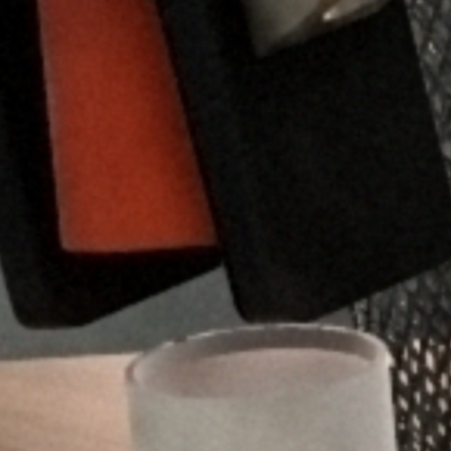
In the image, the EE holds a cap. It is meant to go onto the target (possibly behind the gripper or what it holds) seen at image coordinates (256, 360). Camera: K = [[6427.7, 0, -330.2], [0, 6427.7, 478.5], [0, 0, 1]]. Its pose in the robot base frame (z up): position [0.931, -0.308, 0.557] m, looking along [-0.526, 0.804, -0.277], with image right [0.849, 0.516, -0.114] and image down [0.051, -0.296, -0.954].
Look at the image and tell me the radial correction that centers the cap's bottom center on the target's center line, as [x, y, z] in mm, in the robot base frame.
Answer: [2.9, 0.0, 0.0]
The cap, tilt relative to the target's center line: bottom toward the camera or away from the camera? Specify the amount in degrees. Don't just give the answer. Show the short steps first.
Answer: Bottom at (214, 233)
10 mm back along its center line: (202, 119)
If it were straight, that would be at (203, 122)
The difference has a component of 4.9 px away from the camera
At about 2.68 px/mm, that's 4.9 / 2.68 = 1.8 mm
Its top leans asin(1.8 / 10) = 10° that way, so its bottom points toward the camera
=> 10 degrees toward
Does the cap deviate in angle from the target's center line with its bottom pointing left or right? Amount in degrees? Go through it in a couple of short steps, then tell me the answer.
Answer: Bottom at (214, 233)
10 mm back along its center line: (202, 119)
If it were straight, that would be at (203, 122)
The difference has a component of 1.2 px left
At about 11.54 px/mm, that's 1.2 / 11.54 = 0.1 mm
Its top leans asin(0.1 / 10) = 1° that way, so its bottom points right
=> 1 degree right
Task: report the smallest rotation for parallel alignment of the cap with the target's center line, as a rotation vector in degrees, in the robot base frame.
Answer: [9, 5, 0]
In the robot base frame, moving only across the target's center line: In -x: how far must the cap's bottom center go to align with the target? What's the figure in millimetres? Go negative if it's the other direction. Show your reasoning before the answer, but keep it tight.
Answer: Move right ≈ 2.6 mm, along [0.88, 0.47, 0.00]
Move away from the camera ≈ -1.4 mm, along [-0.47, 0.88, 0.00]
x: 2.6 × 0.88 + -1.4 × -0.47 = 2.9 mm
=> -2.9
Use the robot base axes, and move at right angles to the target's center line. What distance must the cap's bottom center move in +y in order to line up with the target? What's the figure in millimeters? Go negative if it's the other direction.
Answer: 0.0
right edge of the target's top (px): (388, 348)
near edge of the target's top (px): (259, 396)
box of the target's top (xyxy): [125, 324, 387, 398]
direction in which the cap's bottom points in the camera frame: [0.11, 0.99, 0.10]
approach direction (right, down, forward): [0.11, 0.95, 0.28]
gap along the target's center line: 11.4 mm
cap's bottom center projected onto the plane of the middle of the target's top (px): (226, 359)
